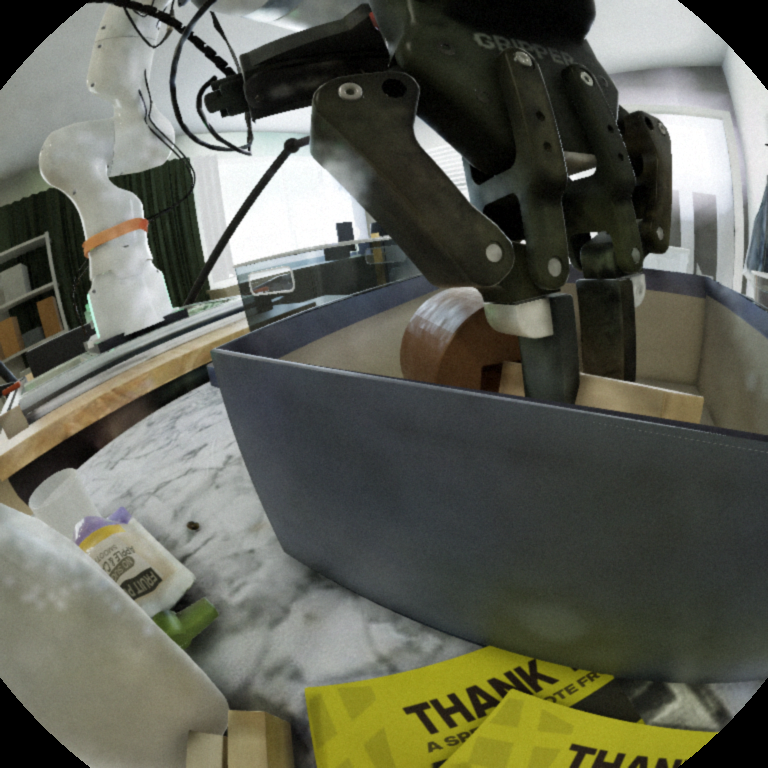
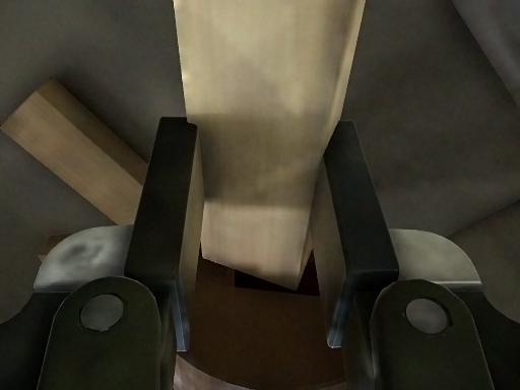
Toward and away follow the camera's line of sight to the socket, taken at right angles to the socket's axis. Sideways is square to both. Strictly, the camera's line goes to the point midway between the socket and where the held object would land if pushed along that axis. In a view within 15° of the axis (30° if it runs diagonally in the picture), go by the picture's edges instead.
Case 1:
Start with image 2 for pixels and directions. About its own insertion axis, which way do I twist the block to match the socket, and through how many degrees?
Counterclockwise, through 13 degrees.

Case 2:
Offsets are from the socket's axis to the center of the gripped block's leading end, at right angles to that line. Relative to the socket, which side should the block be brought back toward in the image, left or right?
Right

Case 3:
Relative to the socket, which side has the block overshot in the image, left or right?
Left

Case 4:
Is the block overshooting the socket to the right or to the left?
left

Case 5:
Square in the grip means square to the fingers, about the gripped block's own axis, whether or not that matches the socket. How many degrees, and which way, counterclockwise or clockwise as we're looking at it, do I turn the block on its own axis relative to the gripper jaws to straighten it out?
22 degrees counterclockwise

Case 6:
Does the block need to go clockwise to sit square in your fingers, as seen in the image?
No

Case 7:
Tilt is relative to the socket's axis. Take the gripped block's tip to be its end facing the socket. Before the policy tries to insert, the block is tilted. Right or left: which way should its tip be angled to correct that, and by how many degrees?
Right, 2 degrees

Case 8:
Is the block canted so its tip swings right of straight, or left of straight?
Left

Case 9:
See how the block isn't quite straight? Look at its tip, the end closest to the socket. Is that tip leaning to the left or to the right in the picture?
Left

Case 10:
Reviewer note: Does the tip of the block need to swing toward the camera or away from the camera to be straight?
The tip needs to swing 14° toward the camera.

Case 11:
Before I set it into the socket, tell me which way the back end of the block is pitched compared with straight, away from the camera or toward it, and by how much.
Toward the camera by 14°

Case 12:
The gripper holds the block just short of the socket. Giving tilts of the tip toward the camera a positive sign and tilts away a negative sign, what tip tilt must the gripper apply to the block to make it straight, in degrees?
+14°
